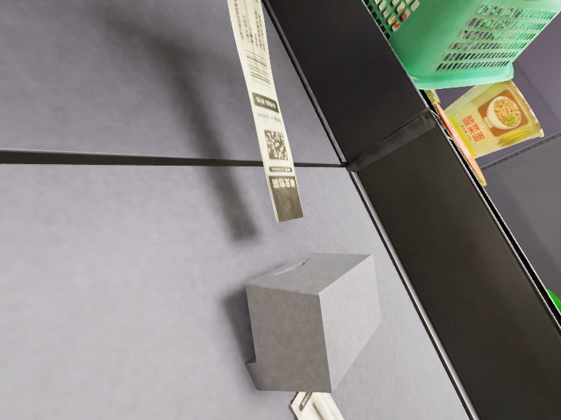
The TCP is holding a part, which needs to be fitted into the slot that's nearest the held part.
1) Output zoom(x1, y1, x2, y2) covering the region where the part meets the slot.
zoom(110, 30, 440, 360)
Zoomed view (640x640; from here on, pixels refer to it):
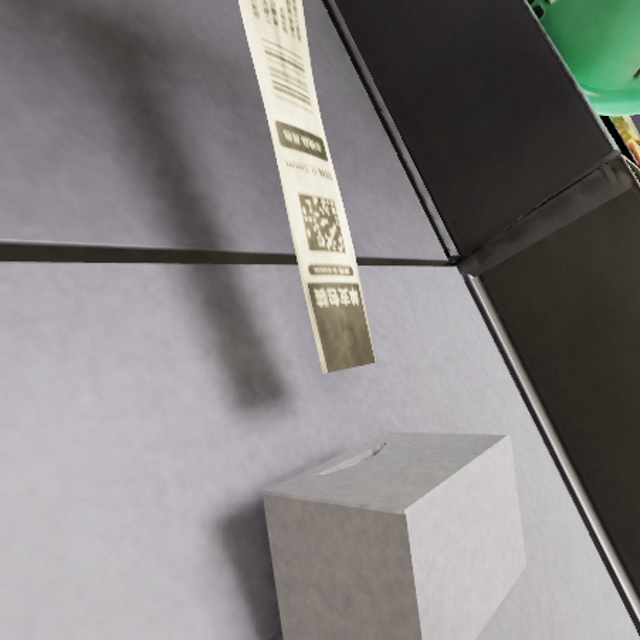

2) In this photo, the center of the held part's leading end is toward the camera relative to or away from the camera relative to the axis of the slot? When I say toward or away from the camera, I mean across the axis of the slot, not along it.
away

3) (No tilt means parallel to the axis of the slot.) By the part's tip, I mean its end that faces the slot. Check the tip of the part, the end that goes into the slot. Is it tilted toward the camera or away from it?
Toward the camera

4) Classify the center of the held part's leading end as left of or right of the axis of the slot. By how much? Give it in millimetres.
right, 1.3 mm

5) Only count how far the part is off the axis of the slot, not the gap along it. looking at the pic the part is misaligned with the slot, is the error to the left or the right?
to the right

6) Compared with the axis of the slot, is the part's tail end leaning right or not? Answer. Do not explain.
no

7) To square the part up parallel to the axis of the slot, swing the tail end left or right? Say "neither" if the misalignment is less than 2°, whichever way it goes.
right
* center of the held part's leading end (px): [353, 367]
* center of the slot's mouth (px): [361, 457]
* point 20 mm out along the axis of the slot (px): [351, 386]
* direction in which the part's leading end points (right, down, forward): [0.20, 0.98, -0.04]
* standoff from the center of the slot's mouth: 24.9 mm
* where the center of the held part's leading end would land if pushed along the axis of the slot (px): [365, 453]
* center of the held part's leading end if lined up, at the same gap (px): [349, 369]
